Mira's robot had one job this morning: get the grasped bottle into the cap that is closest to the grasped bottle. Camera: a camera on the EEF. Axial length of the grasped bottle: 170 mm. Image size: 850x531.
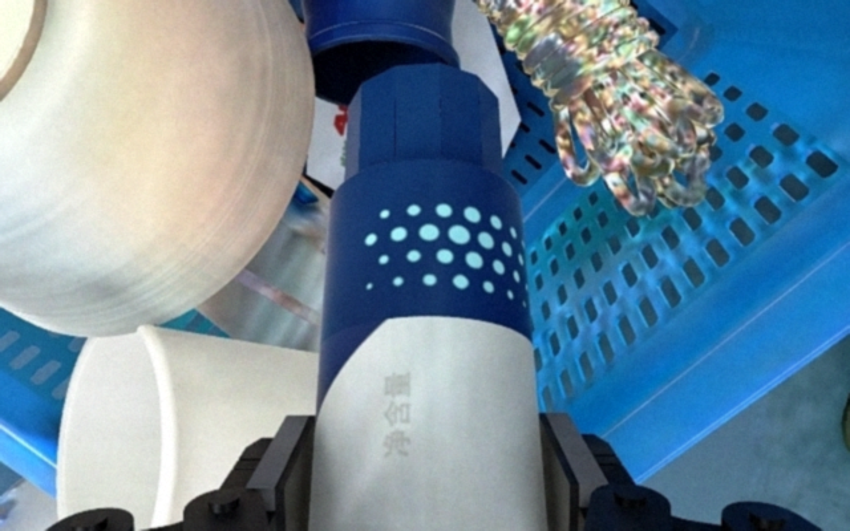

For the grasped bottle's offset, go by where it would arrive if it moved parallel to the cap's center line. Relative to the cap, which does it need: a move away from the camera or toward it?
away
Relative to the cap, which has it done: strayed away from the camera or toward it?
toward
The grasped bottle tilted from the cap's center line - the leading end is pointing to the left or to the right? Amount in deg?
1° right
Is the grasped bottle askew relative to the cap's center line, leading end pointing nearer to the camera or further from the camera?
further
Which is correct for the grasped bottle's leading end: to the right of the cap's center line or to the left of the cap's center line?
right
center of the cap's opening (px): [378, 77]
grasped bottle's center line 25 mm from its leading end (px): [424, 192]
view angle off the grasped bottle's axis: 51°
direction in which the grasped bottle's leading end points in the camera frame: [-0.01, -0.90, 0.44]
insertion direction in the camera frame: [-0.02, -0.98, 0.18]
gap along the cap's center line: 15.4 mm
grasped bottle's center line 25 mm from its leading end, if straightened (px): [425, 203]
